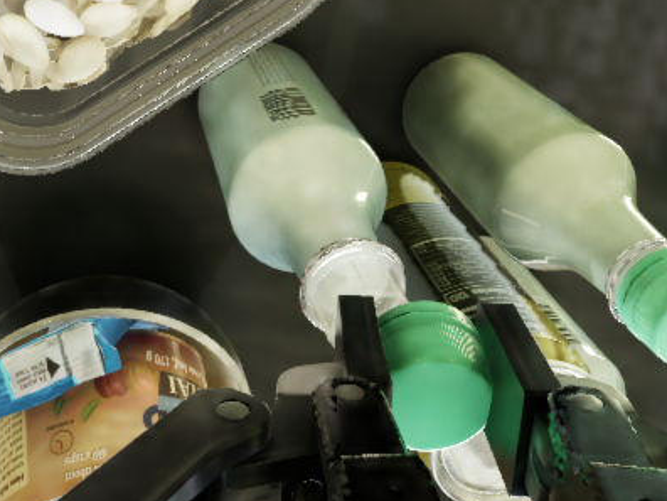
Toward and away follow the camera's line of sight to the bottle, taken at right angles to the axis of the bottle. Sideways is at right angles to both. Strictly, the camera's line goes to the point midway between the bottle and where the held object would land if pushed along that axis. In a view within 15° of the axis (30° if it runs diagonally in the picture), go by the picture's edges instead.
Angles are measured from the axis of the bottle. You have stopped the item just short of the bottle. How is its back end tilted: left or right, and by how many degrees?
Left, 12°

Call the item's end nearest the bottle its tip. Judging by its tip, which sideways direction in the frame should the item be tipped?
Left

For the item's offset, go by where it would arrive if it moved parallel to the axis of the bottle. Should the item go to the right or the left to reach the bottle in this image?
The left

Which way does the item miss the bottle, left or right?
right
